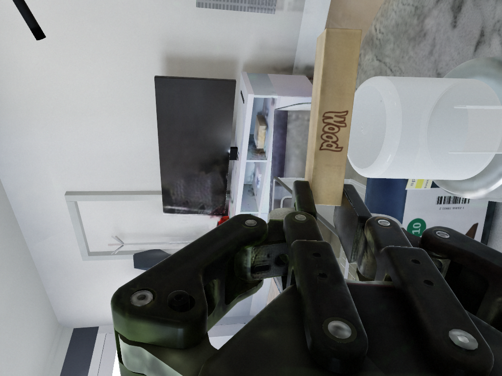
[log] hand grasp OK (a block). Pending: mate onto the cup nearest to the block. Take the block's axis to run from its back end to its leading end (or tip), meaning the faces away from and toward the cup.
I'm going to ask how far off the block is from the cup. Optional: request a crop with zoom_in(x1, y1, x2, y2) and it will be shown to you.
zoom_in(180, 0, 460, 280)
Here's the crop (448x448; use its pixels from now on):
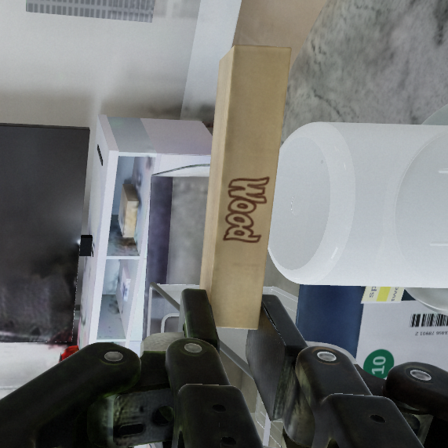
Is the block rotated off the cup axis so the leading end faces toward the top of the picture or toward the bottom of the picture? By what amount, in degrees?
down, 1°
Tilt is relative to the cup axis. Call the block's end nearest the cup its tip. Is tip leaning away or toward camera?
toward
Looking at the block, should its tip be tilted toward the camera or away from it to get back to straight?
away
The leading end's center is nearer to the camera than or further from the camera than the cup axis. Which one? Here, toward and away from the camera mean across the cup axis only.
further
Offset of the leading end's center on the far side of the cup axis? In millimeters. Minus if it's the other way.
7
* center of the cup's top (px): (293, 204)
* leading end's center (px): (263, 194)
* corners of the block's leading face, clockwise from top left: (268, 62), (292, 46), (258, 330), (241, 306)
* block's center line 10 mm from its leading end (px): (228, 192)
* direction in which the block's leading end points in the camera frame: [1.00, 0.05, -0.02]
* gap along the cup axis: 6 mm
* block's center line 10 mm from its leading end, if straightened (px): (230, 193)
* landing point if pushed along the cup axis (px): (282, 195)
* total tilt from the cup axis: 11°
